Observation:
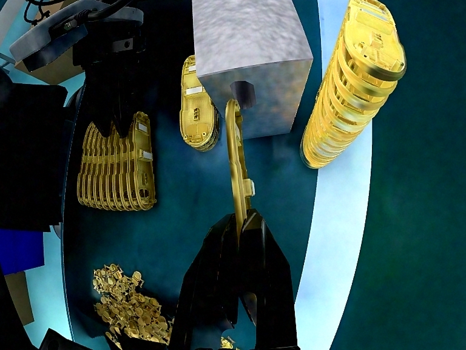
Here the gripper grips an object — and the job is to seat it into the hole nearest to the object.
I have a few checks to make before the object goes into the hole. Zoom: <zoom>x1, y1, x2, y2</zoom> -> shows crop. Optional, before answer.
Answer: <zoom>120, 50, 300, 230</zoom>
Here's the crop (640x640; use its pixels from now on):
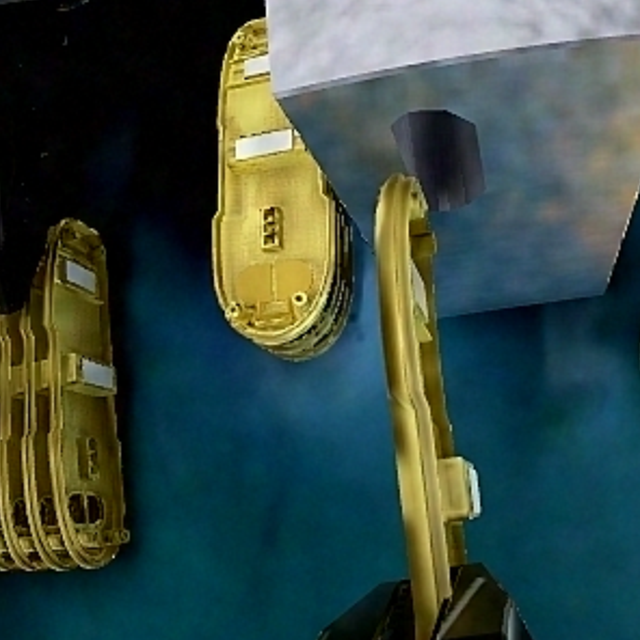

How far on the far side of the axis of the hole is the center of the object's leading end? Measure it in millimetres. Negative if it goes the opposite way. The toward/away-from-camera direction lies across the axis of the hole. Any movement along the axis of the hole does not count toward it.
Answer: 1.7

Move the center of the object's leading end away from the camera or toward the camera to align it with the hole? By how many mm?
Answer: toward, 1.7 mm
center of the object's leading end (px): (403, 187)
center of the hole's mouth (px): (444, 165)
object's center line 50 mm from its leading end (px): (443, 518)
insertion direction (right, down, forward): [-0.12, -0.99, 0.10]
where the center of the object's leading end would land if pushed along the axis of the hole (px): (401, 176)
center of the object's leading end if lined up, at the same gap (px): (446, 176)
